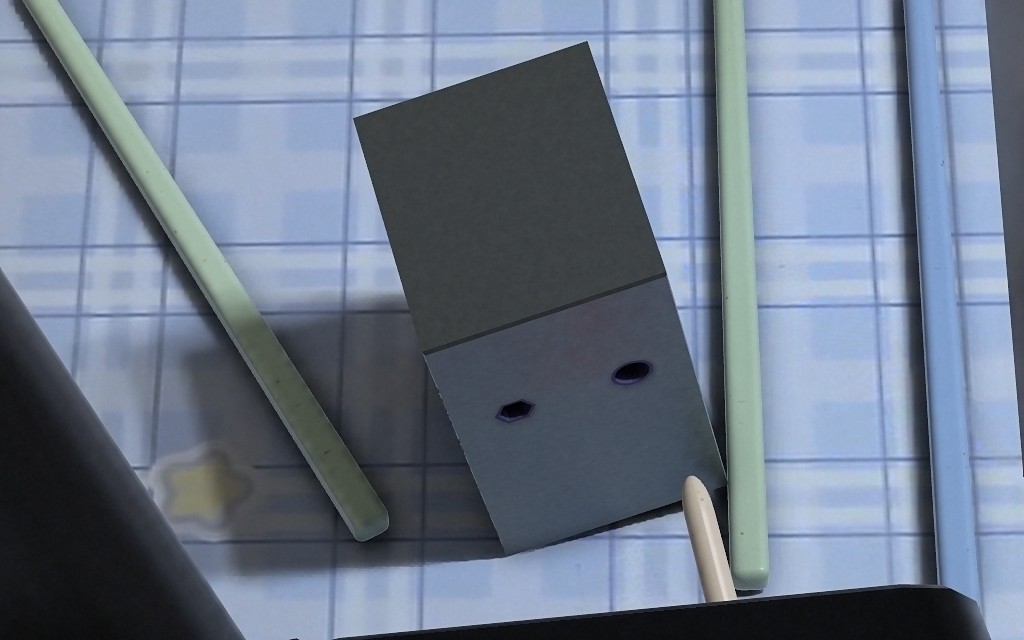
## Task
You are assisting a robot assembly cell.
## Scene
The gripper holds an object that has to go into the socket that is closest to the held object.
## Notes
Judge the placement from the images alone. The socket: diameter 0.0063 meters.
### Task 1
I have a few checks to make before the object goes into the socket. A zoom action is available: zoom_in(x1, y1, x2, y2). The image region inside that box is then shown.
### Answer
zoom_in(500, 310, 830, 640)
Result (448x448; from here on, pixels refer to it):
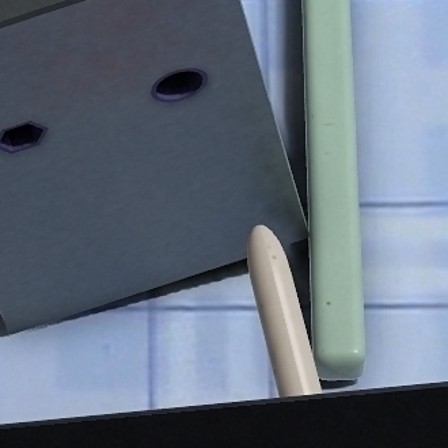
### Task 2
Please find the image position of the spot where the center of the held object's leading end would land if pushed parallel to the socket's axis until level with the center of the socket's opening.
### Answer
[207, 74]
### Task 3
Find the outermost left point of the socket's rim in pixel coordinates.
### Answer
[156, 93]
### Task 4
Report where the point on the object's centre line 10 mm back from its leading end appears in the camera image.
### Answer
[276, 298]
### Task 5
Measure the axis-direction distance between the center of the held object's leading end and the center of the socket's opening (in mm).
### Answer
24
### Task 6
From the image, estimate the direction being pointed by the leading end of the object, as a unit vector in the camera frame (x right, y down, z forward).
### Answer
[-0.22, -0.91, 0.35]
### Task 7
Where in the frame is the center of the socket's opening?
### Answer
[179, 85]
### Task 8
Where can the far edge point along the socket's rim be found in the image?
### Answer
[183, 97]
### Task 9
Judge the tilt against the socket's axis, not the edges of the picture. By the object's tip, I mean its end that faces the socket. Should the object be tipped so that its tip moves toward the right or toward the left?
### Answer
Its tip should move toward the left.
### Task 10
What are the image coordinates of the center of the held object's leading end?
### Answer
[257, 225]
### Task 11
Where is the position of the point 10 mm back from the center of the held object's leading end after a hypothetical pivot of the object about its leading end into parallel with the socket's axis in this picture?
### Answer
[279, 290]
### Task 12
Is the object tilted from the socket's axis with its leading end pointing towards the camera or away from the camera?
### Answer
towards
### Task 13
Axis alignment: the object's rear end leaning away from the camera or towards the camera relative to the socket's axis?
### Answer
away
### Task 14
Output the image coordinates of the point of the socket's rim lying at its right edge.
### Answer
[202, 77]
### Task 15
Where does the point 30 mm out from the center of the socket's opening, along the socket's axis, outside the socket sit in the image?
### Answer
[243, 278]
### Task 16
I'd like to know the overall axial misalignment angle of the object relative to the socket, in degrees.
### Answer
12
